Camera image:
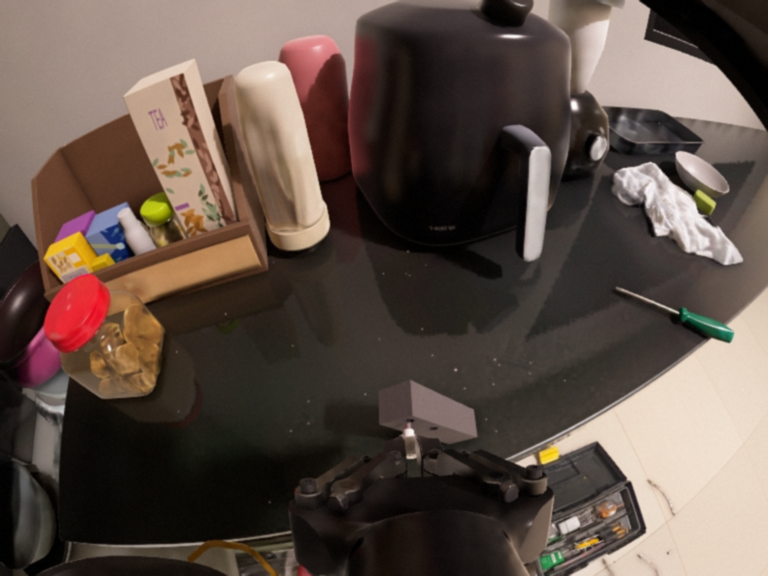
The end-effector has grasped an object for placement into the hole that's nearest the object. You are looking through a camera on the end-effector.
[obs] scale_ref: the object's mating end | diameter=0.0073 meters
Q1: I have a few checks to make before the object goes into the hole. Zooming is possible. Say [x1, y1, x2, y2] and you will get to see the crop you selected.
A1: [350, 390, 450, 490]
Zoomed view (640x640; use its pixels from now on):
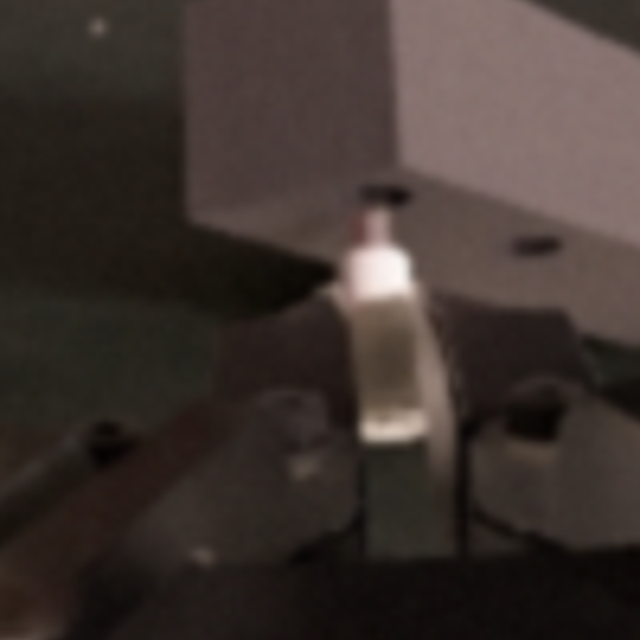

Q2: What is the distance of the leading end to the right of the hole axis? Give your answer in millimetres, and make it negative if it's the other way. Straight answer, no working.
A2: -0.3

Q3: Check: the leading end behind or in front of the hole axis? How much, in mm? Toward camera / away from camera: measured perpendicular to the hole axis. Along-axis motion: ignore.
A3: Can't tell exactly from this view: probably between 6.0 mm in front and 4.0 mm behind. A closer look or another angle would help.
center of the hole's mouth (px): [372, 199]
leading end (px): [370, 213]
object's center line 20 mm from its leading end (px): [381, 393]
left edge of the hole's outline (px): [331, 201]
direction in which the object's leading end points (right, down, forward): [-0.02, -0.70, 0.72]
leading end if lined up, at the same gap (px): [373, 213]
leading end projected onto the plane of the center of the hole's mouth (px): [369, 199]
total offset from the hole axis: 0.4 mm
